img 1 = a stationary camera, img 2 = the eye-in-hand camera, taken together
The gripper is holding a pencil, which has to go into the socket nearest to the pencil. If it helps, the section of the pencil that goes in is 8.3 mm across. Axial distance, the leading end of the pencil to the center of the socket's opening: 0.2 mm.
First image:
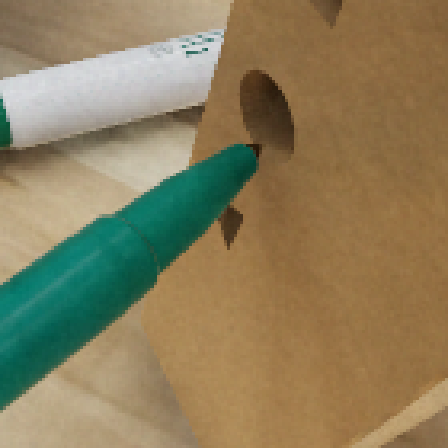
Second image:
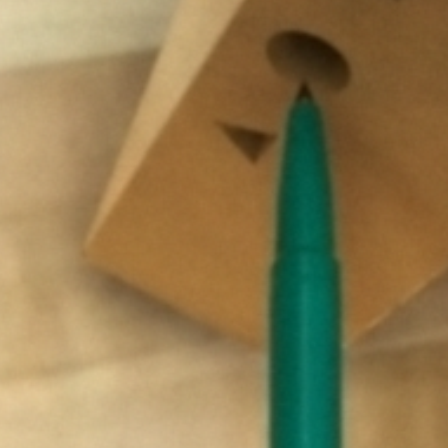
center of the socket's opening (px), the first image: (266, 117)
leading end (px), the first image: (262, 143)
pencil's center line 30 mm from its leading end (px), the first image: (54, 307)
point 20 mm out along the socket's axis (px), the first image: (88, 180)
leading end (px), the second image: (304, 82)
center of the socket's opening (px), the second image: (308, 62)
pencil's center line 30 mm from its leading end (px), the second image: (305, 343)
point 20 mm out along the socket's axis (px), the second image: (241, 232)
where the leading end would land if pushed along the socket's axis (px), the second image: (305, 80)
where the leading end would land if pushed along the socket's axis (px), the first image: (263, 143)

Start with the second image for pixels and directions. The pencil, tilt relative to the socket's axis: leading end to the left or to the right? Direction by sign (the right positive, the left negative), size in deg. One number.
-21

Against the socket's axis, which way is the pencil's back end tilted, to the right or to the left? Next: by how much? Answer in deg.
right, 21°

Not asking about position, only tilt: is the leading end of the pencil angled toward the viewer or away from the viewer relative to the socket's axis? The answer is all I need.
away

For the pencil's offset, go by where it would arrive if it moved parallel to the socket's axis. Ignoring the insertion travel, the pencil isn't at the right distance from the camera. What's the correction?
Bring it closer to the camera.

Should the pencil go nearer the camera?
Yes

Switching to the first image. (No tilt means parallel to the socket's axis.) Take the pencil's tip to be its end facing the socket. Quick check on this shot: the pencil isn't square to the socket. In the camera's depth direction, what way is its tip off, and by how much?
Away from the camera, 17°

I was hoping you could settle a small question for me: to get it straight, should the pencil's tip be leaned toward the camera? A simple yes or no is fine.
Yes
